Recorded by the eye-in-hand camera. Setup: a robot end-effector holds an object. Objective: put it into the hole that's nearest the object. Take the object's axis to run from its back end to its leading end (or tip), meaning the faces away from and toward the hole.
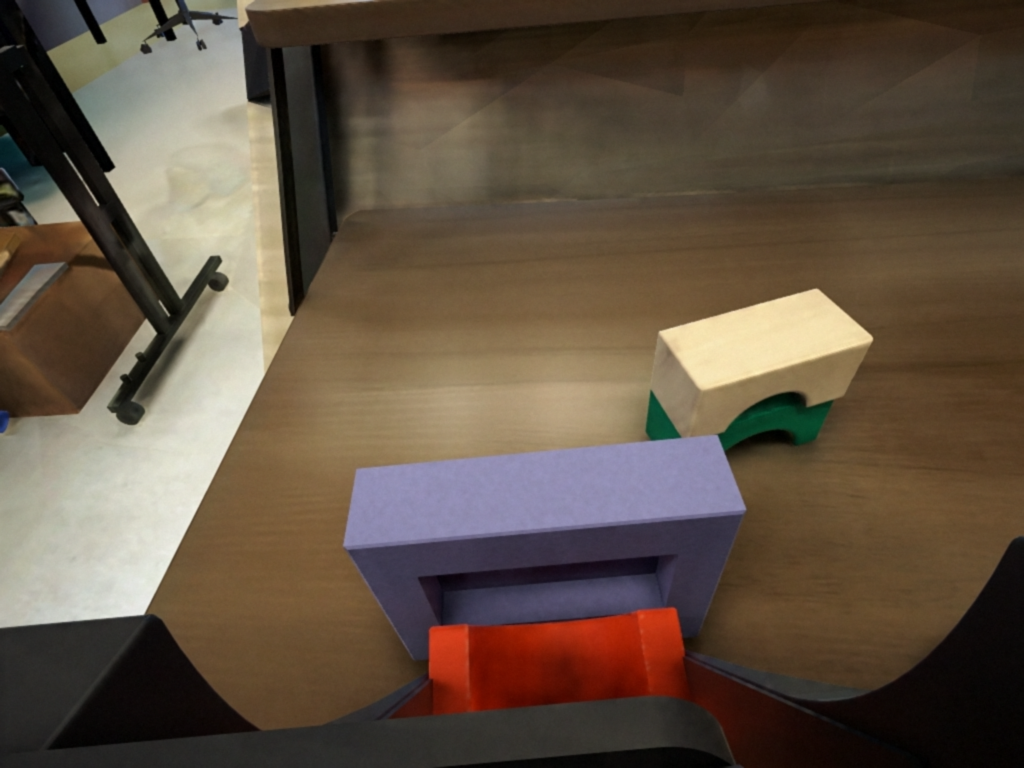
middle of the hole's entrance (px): (549, 595)
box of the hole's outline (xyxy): [417, 553, 678, 629]
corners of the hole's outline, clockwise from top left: (417, 576), (678, 553), (664, 610), (441, 629)
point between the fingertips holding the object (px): (552, 675)
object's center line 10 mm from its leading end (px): (555, 663)
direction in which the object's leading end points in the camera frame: [-0.06, -0.89, 0.46]
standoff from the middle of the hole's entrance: 6.0 mm
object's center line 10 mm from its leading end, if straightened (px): (555, 661)
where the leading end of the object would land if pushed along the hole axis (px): (549, 598)
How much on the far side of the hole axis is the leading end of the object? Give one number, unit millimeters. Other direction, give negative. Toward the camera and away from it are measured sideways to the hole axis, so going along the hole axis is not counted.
2.1
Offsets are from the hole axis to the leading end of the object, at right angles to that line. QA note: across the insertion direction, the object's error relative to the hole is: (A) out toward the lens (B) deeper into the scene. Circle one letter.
B
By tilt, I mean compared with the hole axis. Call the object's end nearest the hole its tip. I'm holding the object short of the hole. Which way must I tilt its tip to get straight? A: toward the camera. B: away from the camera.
B
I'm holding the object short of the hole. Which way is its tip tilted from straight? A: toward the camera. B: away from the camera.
A
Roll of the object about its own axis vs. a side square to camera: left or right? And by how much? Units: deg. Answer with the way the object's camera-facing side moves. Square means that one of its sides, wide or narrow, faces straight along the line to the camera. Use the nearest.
right, 1°
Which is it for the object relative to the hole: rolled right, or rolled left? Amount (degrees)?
right, 1°
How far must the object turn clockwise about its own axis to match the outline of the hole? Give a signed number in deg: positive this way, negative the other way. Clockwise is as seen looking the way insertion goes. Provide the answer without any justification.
-1
